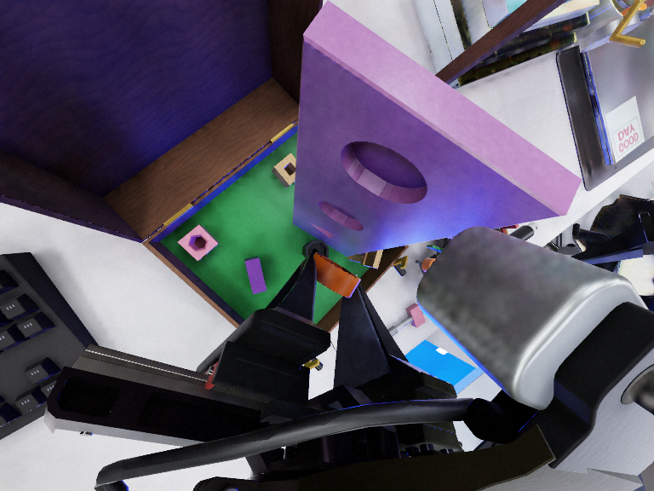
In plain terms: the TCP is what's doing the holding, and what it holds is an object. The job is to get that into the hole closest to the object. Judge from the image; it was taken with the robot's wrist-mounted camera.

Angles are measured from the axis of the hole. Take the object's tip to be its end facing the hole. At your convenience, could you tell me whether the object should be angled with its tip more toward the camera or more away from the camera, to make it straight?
Away

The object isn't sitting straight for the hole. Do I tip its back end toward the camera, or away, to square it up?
Toward

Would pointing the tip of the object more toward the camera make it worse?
Yes

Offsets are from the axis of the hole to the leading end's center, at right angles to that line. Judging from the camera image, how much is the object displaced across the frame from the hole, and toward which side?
15.0 mm toward the right

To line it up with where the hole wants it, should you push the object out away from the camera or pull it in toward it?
Push out

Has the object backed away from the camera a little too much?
No

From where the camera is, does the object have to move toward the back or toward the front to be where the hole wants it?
back
